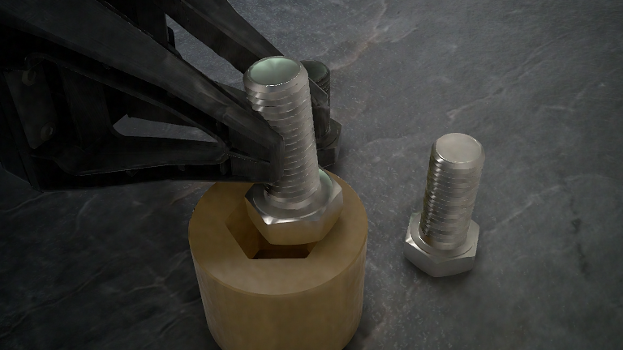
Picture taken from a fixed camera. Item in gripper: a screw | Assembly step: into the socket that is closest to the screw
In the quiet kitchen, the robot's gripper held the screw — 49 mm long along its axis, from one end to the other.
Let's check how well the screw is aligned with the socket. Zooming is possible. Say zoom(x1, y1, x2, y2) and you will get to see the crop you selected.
zoom(140, 30, 460, 350)
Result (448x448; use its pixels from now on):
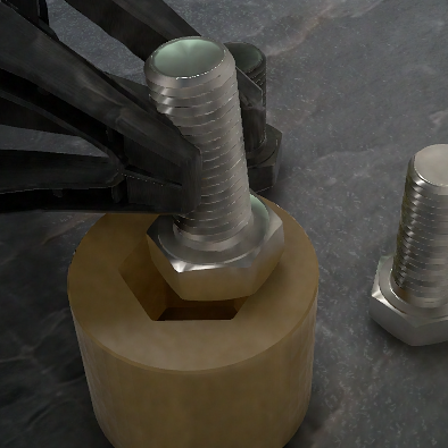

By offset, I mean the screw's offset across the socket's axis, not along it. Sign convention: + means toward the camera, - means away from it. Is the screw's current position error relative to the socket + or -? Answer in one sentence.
The error is -.

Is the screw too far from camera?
Yes

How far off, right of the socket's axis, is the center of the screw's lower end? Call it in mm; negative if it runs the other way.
5.4

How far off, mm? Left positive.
-5.4 mm

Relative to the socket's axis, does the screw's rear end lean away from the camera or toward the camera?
Away

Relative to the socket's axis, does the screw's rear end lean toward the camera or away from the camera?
Away

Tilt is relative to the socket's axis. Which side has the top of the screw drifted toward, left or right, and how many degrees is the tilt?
Left, 4°

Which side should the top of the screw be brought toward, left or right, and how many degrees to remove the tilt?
Right, 4°

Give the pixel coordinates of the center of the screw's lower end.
[218, 259]

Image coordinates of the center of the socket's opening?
[193, 268]

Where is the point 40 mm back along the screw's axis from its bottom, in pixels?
[194, 100]

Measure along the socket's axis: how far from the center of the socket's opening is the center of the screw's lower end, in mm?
1.3 mm
